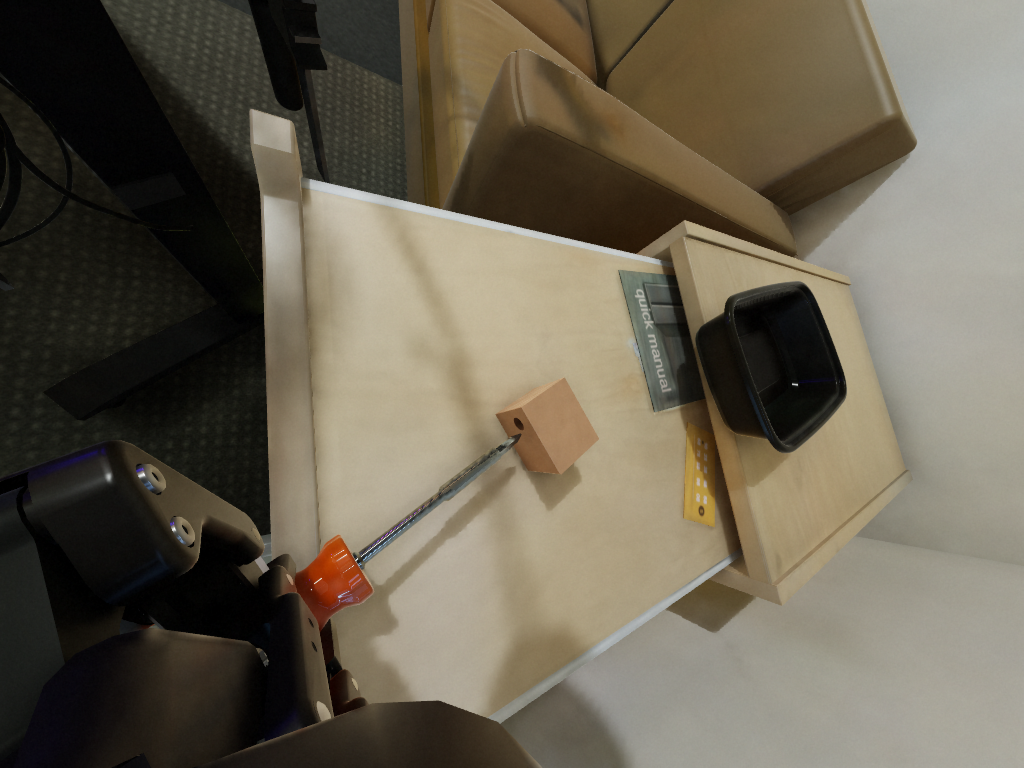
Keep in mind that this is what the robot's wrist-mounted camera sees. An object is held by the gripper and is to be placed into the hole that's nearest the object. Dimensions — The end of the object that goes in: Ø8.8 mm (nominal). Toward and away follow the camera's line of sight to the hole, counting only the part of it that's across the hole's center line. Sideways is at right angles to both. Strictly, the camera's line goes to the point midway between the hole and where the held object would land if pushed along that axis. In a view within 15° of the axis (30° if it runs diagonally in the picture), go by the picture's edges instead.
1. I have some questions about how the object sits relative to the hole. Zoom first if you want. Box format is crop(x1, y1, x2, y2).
crop(450, 390, 550, 490)
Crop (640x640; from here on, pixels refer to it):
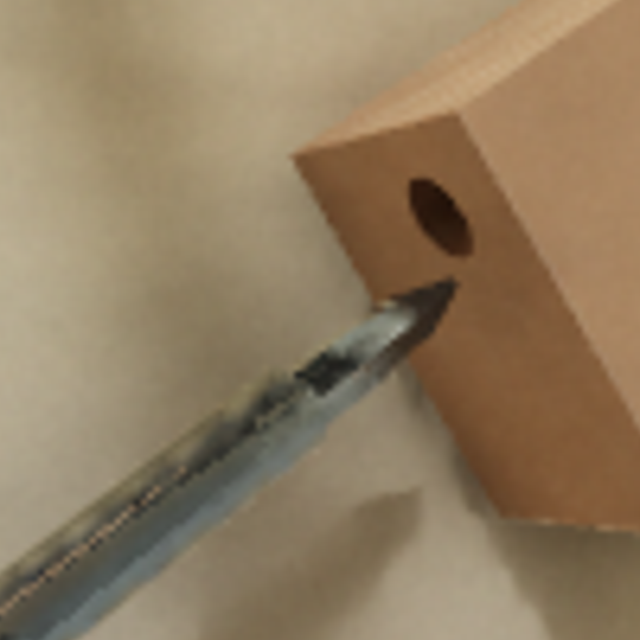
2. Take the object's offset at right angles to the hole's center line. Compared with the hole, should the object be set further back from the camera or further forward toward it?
Further back
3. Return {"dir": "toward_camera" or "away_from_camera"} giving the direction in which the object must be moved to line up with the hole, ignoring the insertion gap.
{"dir": "away_from_camera"}
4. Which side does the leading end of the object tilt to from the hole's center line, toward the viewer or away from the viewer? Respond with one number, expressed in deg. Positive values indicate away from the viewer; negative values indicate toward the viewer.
6
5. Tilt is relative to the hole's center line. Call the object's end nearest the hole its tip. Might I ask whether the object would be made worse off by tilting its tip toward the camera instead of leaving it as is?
No
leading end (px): (453, 283)
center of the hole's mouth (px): (439, 218)
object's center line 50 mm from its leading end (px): (59, 589)
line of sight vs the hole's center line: 64 degrees
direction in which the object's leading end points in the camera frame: [0.69, -0.43, 0.58]
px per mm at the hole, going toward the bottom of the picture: 9.7
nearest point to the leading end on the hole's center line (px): (408, 240)
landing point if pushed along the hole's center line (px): (484, 259)
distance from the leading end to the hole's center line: 7 mm
